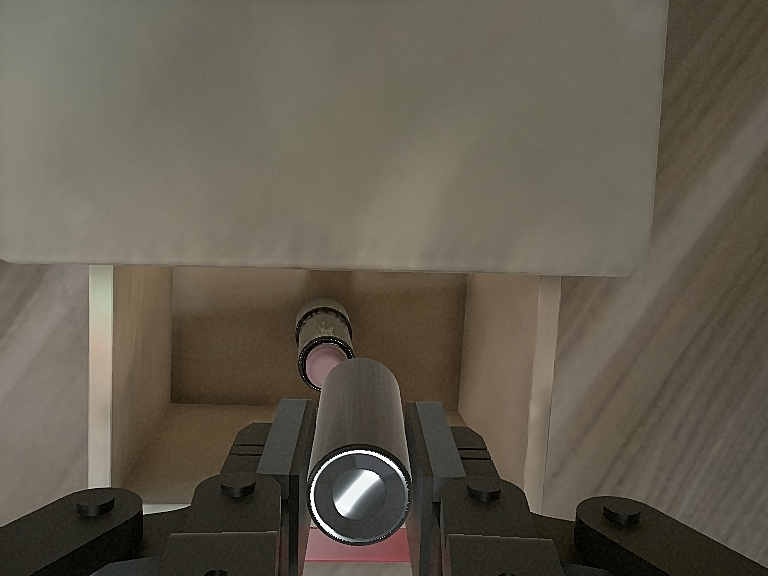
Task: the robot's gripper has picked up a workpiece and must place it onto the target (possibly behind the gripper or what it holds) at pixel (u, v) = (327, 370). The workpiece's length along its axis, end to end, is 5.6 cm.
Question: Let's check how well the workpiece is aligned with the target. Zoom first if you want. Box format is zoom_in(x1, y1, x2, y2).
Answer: zoom_in(300, 320, 430, 450)
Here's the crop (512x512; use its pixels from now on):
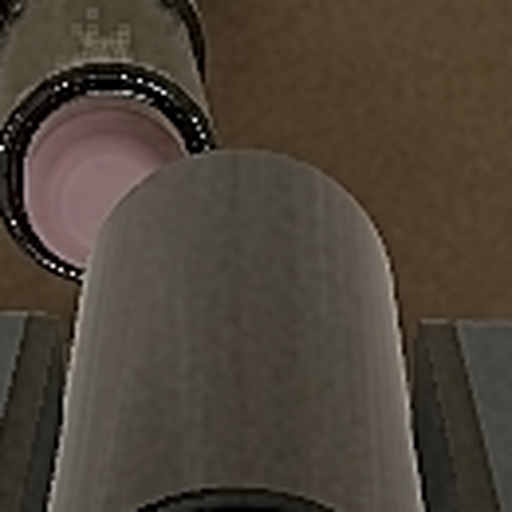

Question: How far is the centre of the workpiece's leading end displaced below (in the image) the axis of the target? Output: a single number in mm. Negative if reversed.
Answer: 0

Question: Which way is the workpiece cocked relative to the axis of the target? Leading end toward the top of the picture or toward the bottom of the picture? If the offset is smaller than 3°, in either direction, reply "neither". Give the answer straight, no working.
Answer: neither

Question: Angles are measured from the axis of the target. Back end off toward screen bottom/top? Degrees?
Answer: Toward screen bottom, 2°

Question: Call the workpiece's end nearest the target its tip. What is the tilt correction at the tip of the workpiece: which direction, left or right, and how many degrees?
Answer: Left, 4°

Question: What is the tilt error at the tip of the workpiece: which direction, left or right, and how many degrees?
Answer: Right, 4°

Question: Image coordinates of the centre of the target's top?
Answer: [109, 199]

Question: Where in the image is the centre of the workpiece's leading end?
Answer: [237, 298]

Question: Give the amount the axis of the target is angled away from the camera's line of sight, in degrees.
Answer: 13°

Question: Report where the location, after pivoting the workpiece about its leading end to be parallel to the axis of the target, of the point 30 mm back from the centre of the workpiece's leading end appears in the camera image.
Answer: [274, 454]

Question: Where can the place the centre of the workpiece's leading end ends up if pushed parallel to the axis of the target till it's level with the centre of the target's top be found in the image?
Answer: [215, 203]

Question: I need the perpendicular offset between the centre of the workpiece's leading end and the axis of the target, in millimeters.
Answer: 7 mm

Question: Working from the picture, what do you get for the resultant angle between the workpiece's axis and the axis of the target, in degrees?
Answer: 4°
